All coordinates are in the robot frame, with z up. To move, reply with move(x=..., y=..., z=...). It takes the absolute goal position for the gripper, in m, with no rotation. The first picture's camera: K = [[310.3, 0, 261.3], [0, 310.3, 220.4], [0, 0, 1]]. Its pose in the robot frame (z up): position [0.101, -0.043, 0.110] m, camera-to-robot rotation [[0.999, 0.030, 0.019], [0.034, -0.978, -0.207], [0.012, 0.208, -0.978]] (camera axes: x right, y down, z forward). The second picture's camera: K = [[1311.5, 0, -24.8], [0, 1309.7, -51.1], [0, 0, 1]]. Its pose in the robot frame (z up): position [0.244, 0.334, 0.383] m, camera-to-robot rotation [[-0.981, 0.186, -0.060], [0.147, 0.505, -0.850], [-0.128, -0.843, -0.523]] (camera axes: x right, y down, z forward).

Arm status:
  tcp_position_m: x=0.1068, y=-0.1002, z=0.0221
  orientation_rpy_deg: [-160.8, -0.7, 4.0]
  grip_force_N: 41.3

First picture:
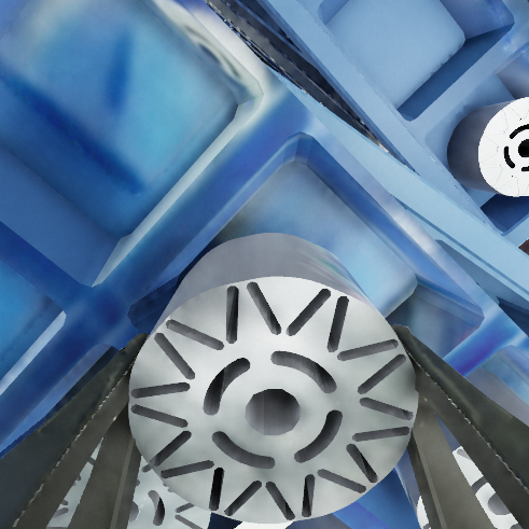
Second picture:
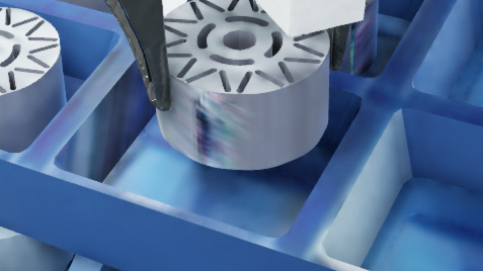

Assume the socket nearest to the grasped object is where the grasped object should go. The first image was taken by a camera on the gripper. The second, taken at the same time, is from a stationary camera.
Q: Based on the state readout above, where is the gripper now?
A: x=0.1068, y=-0.1002, z=0.0221

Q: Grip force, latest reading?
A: 41.3 N

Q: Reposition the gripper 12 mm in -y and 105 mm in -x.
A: move(x=0.0018, y=-0.1122, z=0.0221)

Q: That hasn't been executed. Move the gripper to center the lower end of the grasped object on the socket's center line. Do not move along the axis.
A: move(x=0.1223, y=-0.0979, z=0.0221)
